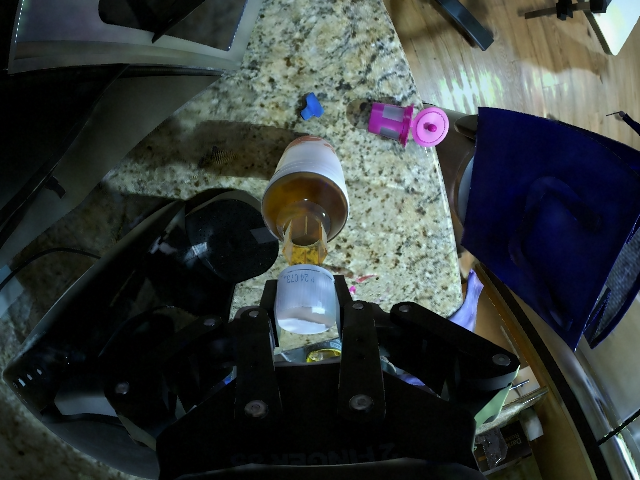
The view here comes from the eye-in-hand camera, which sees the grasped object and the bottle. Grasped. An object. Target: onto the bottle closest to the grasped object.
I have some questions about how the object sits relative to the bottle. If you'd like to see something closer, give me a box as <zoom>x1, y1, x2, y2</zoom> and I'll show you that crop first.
<zoom>220, 200, 370, 350</zoom>
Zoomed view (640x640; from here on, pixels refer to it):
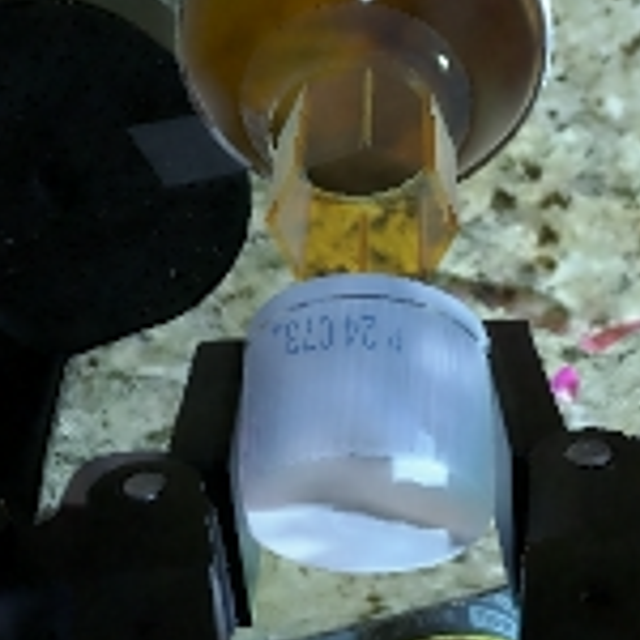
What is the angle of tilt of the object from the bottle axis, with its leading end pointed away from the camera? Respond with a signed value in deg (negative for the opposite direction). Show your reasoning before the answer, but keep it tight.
Leading end at (367, 348)
20 mm back along its center line: (363, 488)
If it were straight, that would be at (362, 460)
The difference has a component of 32.3 px farther from the camera
At about 6.12 px/mm, that's 32.3 / 6.12 = 5.3 mm
Its rear end leans asin(5.3 / 20) = 15° that way, so its leading end points closer to the camera
So: -15
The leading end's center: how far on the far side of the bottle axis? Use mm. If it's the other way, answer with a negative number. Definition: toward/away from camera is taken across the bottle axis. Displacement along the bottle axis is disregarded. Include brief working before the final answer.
Leading end at (367, 348), bottle at (362, 225)
Gap along the axis ≈ 15.9 mm
Pushed straight on, it lands at (370, 274)
Its miss has a component of 48.5 px farther from the camera
Scale that way ≈ 6.13 px/mm
Offset = 48.5 / 6.13 = 7.9 mm
So: 7.9
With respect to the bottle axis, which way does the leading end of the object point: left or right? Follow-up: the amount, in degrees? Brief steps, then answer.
Leading end at (367, 348)
20 mm back along its center line: (363, 488)
If it were straight, that would be at (362, 460)
The difference has a component of 2.6 px right
At about 8.77 px/mm, that's 2.6 / 8.77 = 0.3 mm
Its rear end leans asin(0.3 / 20) = 1° that way, so its leading end points left
So: 1 degree left
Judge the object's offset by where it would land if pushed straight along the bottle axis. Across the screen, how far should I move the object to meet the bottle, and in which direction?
1.5 mm to the left
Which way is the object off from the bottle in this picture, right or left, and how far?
Right, 1.5 mm
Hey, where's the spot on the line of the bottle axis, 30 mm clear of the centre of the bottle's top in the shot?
(353, 373)
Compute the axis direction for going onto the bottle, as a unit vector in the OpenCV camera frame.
[-0.01, -0.51, 0.86]
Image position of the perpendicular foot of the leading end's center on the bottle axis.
(357, 297)
